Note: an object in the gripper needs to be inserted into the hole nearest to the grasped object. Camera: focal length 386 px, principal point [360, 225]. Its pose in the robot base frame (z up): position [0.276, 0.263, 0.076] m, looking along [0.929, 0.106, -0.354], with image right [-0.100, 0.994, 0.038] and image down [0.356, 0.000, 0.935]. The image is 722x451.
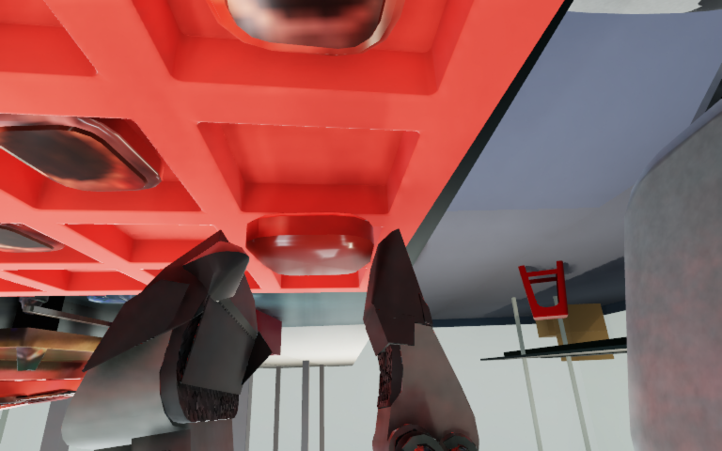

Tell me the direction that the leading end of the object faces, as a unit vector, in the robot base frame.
[-0.05, 0.00, -1.00]

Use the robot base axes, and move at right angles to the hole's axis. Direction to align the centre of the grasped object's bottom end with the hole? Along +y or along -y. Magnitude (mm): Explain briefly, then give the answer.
Move right ≈ 0.2 mm, along [0.01, 1.00, 0.00]
Move to the far side ≈ -2.7 mm, along [1.00, -0.01, 0.00]
y: 0.2 × 1.0 + -2.7 × -0.01 = 0.2 mm
Answer: +y, 0.2 mm

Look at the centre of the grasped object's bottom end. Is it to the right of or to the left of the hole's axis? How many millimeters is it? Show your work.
Leading end at [313, 231], hole at [315, 180]
Gap along the axis ≈ 15.0 mm
Pushed straight in, it lands at [314, 184]
Its miss has a component of 0.8 px left
Scale that way ≈ 3.41 px/mm
Offset = 0.8 / 3.41 = 0.2 mm
Answer: left, 0.2 mm

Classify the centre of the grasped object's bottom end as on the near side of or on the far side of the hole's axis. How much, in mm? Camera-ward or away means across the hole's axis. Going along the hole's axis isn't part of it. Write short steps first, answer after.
Leading end at [313, 231], hole at [315, 180]
Gap along the axis ≈ 15.0 mm
Pushed straight in, it lands at [314, 184]
Its miss has a component of 4.1 px to the far side
Scale that way ≈ 1.56 px/mm
Offset = 4.1 / 1.56 = 2.6 mm
Answer: far side, 2.6 mm

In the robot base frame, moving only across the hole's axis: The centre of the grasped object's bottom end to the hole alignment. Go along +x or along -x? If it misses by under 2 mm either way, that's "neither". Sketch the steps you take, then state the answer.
Move right ≈ 0.2 mm, along [0.01, 1.00, 0.00]
Move to the far side ≈ -2.7 mm, along [1.00, -0.01, 0.00]
x: 0.2 × 0.01 + -2.7 × 1.0 = -2.7 mm
Answer: -x

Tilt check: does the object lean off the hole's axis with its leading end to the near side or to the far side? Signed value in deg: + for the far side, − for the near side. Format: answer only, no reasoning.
-3

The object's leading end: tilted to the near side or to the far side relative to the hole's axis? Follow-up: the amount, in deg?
near side, 3°

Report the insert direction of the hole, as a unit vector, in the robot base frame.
[0.00, 0.00, -1.00]
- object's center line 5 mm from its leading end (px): [313, 248]
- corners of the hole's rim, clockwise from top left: [194, 123], [425, 129], [388, 214], [240, 214]
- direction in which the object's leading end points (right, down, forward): [-0.03, -0.95, 0.31]
